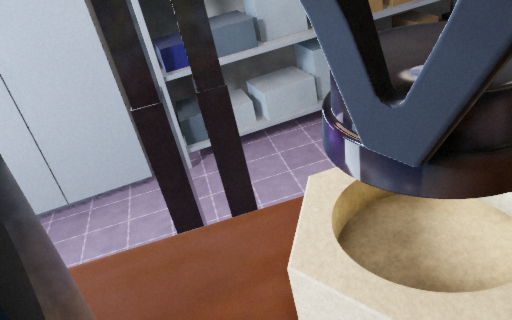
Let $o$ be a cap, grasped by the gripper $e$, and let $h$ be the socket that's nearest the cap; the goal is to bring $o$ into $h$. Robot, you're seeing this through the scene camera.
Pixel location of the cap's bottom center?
(432, 131)
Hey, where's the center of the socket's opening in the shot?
(432, 213)
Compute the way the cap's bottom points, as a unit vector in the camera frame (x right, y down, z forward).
[0.16, 0.84, 0.52]
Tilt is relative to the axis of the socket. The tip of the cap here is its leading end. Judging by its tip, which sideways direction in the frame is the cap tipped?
Left
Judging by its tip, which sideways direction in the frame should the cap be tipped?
Right
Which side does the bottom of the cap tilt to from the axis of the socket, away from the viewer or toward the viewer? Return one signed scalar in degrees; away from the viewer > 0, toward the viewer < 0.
1
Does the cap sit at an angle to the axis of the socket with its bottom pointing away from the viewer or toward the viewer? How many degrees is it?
away, 1 deg
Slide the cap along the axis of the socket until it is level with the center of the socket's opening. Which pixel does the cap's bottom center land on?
(431, 213)
